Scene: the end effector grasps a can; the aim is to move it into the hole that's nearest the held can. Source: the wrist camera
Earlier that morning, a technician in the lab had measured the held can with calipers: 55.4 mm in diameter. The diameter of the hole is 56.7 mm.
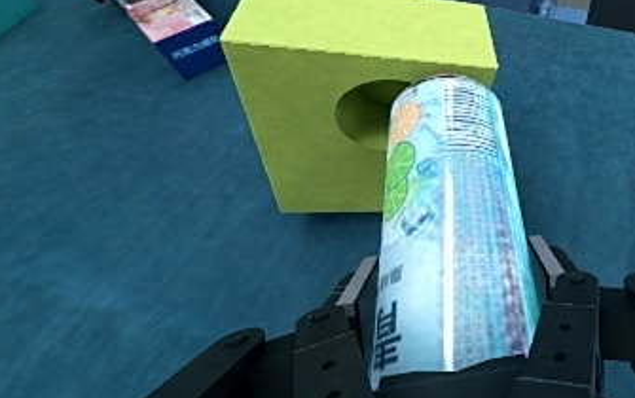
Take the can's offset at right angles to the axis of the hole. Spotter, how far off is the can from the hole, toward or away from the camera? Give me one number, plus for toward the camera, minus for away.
+10 mm
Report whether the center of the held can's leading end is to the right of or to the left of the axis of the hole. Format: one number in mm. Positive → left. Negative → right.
-28
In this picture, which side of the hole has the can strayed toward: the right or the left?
It has strayed toward the right.
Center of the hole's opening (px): x=392, y=119
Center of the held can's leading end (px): x=446, y=108
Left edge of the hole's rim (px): x=335, y=120
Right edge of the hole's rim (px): x=447, y=118
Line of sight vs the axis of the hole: 49 deg
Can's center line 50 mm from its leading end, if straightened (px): x=454, y=195
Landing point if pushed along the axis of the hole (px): x=446, y=105
